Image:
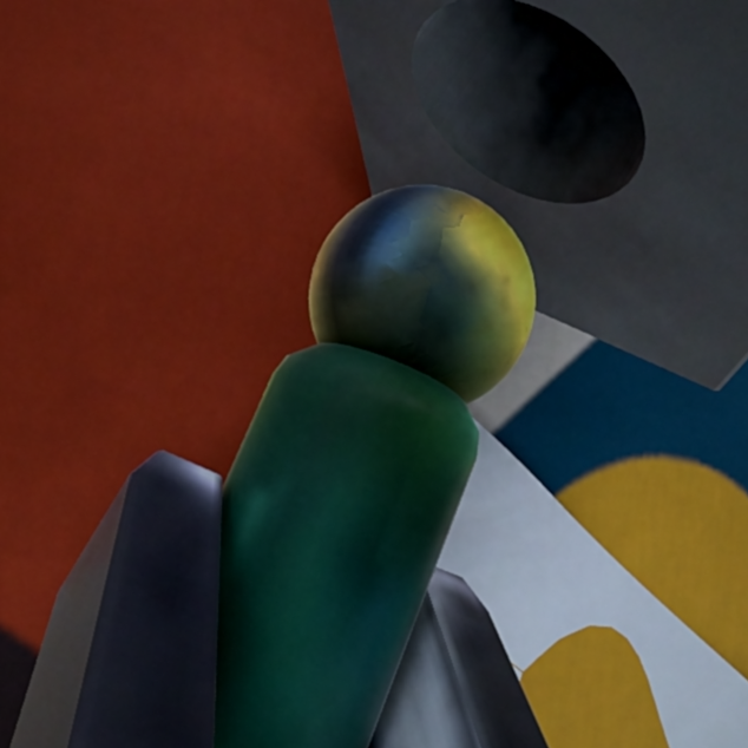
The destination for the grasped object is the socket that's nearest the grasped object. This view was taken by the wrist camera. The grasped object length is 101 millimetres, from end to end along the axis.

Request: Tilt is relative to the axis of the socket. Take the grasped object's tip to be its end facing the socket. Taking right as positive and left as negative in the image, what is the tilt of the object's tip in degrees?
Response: -10°
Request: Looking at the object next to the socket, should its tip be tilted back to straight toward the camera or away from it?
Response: Its tip should be tilted back away from the camera.
